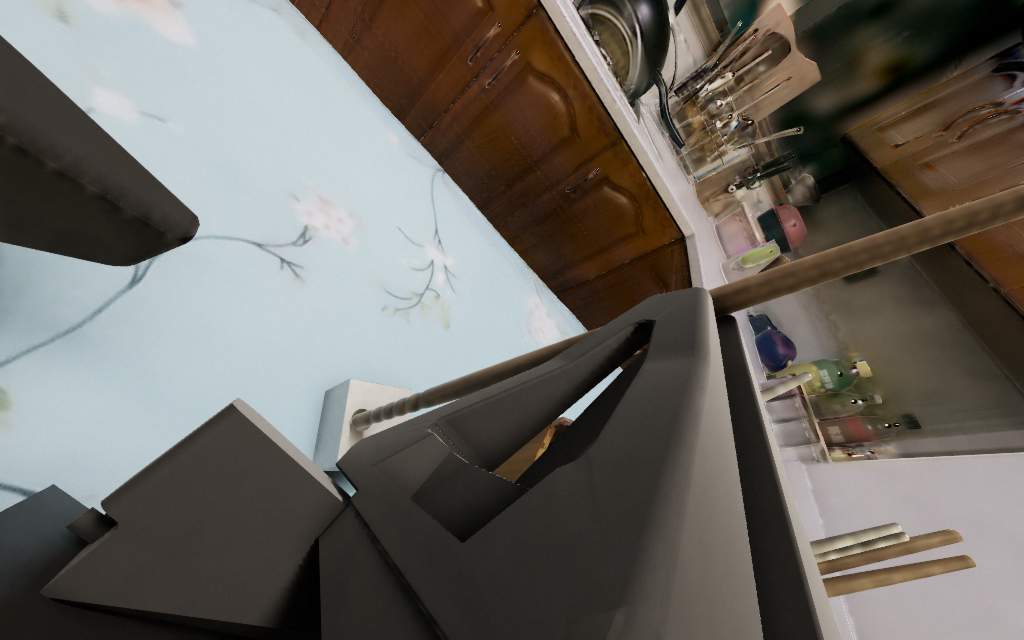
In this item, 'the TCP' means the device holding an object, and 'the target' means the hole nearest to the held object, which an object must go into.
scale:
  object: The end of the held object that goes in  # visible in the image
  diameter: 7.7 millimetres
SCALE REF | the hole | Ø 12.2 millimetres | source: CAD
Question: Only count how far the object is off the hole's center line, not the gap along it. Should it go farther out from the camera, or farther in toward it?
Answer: Farther out from the camera, 4 mm.
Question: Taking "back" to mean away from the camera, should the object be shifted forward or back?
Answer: back
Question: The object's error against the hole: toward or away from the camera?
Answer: Toward
